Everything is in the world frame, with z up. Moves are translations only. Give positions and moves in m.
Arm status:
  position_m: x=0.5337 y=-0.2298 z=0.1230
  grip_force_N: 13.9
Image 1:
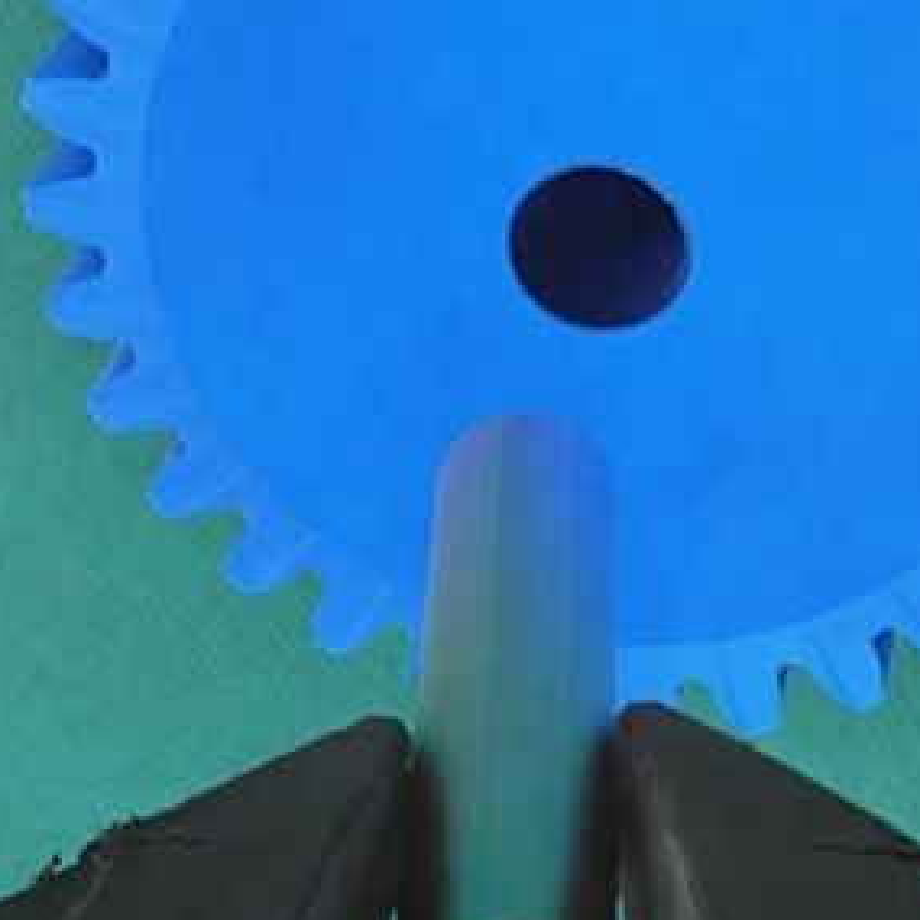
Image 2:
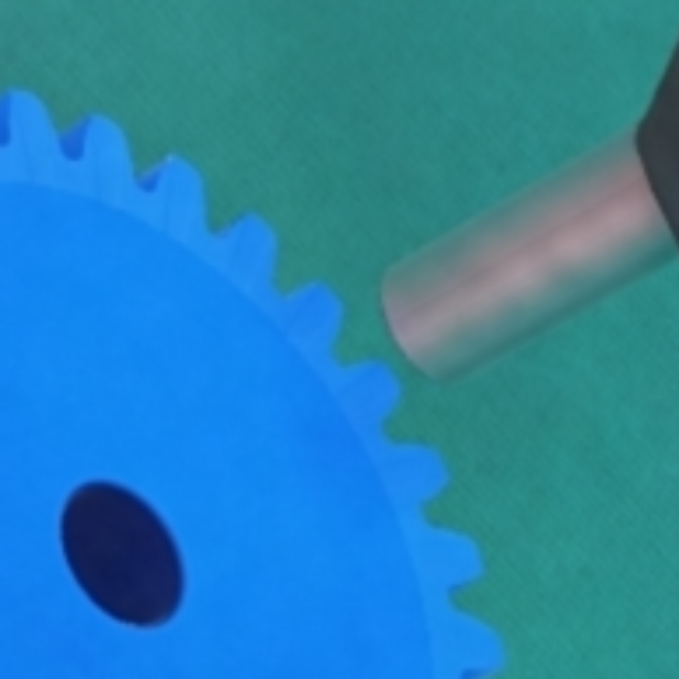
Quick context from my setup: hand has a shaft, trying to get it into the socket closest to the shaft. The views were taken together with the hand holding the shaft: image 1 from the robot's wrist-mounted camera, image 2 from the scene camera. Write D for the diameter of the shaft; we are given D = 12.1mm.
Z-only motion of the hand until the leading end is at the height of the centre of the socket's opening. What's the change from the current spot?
x=0.0000 y=0.0000 z=-0.0419
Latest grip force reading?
13.9 N
